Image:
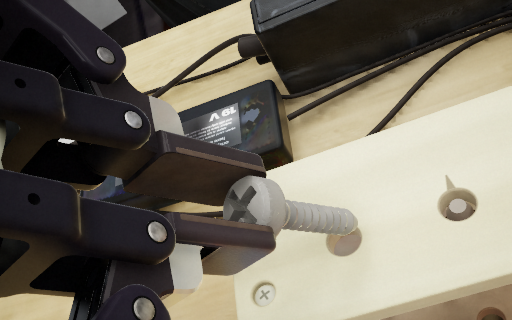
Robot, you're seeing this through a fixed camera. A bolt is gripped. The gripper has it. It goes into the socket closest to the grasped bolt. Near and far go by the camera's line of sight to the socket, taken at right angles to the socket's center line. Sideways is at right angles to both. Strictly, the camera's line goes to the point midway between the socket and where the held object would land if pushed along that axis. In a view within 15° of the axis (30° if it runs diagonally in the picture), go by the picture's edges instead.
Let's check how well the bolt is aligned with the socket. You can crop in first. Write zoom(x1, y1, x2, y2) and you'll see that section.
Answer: zoom(270, 140, 410, 280)
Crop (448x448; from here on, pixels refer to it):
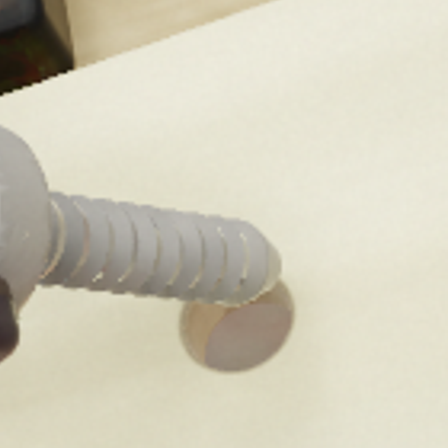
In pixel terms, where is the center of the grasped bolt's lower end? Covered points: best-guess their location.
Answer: (260, 265)
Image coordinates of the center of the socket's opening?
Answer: (235, 318)
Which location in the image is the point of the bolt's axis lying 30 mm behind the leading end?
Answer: (65, 240)
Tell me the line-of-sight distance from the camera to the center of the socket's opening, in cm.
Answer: 21.8 cm
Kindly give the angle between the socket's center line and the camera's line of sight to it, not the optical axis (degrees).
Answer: 31°
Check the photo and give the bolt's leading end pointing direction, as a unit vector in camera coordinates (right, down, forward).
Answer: [0.73, 0.15, 0.67]
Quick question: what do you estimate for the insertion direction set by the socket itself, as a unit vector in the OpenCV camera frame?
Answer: [0.39, 0.54, 0.75]
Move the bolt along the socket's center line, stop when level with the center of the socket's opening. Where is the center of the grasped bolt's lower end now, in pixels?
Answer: (283, 304)
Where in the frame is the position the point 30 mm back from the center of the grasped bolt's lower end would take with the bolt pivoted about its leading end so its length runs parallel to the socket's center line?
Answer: (174, 118)
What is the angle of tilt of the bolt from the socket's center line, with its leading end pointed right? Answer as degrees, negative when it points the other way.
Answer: 30
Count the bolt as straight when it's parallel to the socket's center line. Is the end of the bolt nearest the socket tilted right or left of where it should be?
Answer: right
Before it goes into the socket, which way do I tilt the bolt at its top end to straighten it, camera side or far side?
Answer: Far side
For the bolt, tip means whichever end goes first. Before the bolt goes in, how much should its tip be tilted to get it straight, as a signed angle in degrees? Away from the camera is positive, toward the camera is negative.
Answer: -6°
